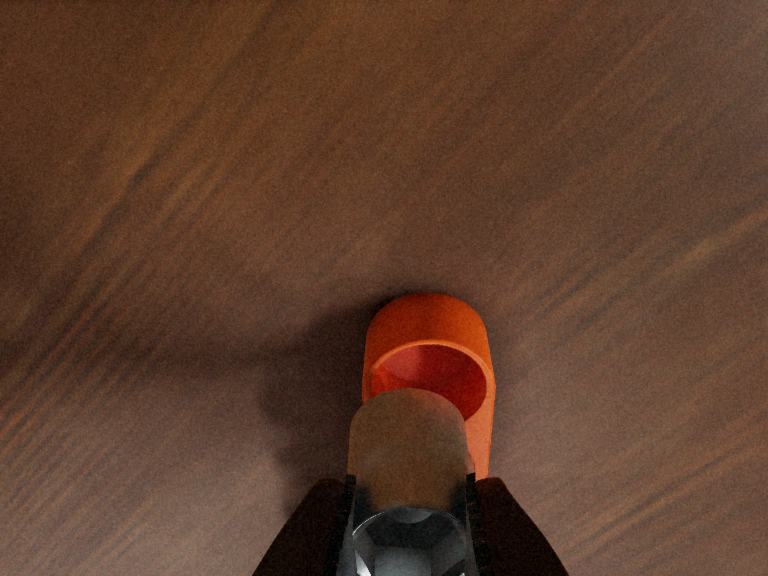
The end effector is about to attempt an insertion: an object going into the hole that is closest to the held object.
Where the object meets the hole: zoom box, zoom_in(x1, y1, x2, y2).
zoom_in(270, 226, 620, 576)
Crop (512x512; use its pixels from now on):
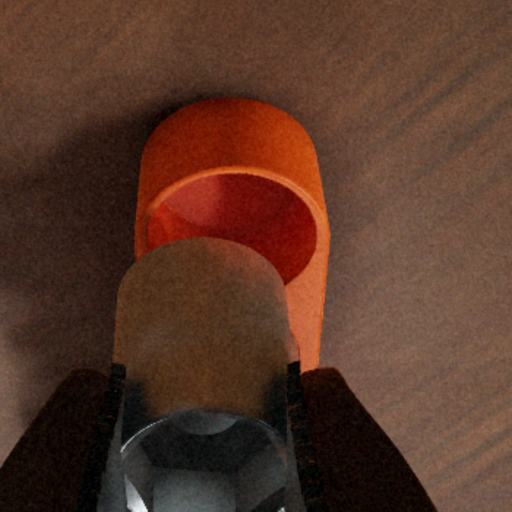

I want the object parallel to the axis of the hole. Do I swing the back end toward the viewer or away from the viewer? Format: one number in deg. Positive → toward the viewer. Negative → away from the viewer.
-3

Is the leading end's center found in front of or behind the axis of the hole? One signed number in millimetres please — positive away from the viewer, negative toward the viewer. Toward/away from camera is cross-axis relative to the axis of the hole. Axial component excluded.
+3.0

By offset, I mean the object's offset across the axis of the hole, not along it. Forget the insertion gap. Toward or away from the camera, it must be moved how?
Toward the camera

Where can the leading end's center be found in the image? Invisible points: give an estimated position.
(201, 299)

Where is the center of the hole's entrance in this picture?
(231, 239)

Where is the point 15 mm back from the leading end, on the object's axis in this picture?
(205, 422)

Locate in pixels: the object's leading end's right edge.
(286, 296)

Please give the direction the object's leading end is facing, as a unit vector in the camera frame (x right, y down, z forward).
[0.00, -0.54, 0.84]

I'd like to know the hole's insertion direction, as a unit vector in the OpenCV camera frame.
[0.01, -0.58, 0.82]

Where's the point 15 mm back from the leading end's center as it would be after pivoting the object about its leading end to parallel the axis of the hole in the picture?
(203, 428)

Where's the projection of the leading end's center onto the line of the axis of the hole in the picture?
(233, 275)

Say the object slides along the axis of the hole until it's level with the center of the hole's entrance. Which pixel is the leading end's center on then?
(201, 262)
